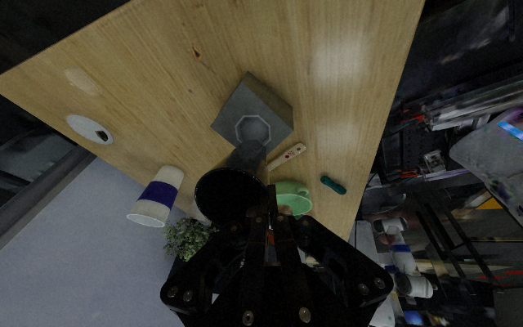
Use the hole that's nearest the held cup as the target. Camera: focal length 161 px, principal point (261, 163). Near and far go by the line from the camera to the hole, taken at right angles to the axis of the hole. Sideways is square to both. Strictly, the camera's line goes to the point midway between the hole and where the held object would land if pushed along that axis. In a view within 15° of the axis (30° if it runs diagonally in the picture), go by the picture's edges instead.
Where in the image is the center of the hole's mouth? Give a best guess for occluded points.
(252, 133)
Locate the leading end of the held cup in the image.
(252, 153)
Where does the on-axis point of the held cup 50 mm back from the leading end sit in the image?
(246, 166)
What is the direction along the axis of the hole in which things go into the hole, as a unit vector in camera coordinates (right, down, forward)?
[0.16, -0.55, 0.82]
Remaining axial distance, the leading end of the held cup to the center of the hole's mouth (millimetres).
Unclear at this size: probably 2 to 31 mm. A closer look would help.
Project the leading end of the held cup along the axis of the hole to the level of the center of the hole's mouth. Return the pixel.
(253, 151)
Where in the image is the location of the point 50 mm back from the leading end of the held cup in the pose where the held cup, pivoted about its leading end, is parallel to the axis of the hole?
(244, 170)
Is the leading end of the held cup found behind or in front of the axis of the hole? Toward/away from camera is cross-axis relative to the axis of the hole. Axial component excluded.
Behind
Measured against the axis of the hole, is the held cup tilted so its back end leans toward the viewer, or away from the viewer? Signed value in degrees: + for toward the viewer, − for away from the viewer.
9
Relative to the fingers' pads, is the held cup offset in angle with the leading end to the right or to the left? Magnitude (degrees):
Right, 6°
